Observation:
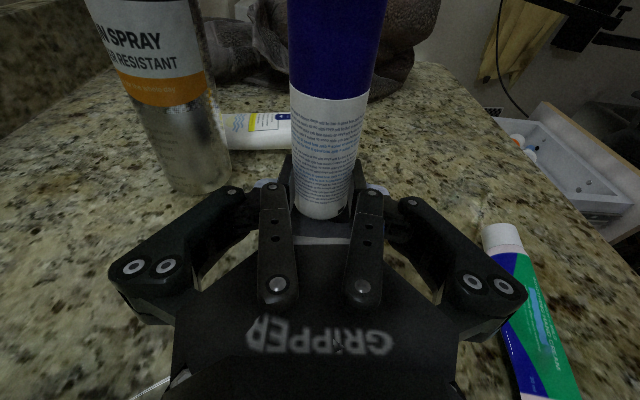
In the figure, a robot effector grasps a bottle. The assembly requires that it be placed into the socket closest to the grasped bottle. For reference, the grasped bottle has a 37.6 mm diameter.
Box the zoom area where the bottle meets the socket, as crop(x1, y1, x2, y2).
crop(100, 0, 490, 390)
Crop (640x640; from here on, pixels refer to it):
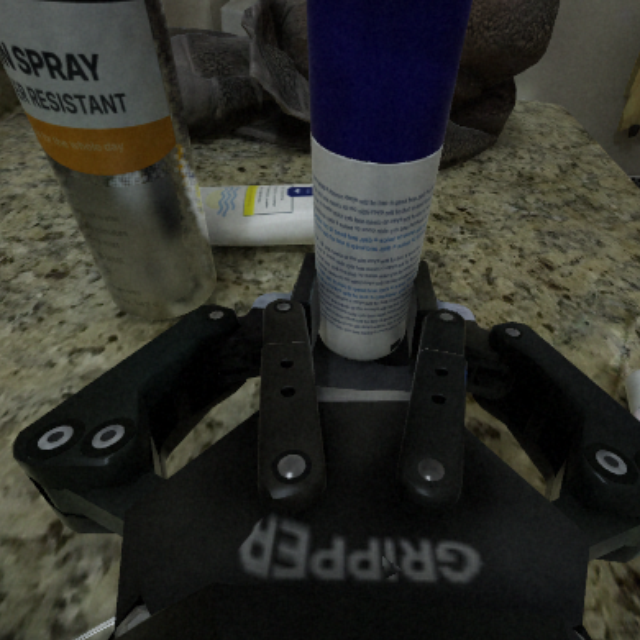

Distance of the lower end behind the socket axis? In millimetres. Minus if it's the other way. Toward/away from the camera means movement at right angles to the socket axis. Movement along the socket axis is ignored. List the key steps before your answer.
Lower end at (361, 330), socket at (391, 330)
Gap along the axis ≈ 0.9 mm
Pushed straight in, it lands at (360, 331)
Its miss has a component of 7.1 px toward the viewer
Scale that way ≈ 1.67 px/mm
Offset = 7.1 / 1.67 = 4.3 mm
=> -4.3

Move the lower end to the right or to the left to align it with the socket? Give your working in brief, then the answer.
Lower end at (361, 330), socket at (391, 330)
Gap along the axis ≈ 0.9 mm
Pushed straight in, it lands at (360, 331)
Its miss has a component of 29.4 px to the left
Scale that way ≈ 2.28 px/mm
Offset = 29.4 / 2.28 = 12.9 mm
=> Right

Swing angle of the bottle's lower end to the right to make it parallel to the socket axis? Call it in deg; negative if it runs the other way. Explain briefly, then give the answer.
Lower end at (361, 330)
50 mm back along its center line: (369, 232)
If it were straight, that would be at (377, 232)
The difference has a component of 7.9 px to the left
At about 2.9 px/mm, that's 7.9 / 2.9 = 2.7 mm
Its top leans asin(2.7 / 50) = 3° that way, so its lower end points to the right
=> -3

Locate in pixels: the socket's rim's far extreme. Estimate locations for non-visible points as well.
(396, 300)

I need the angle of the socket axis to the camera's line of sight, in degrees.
43°

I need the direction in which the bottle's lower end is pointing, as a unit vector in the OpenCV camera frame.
[-0.06, 0.67, 0.74]
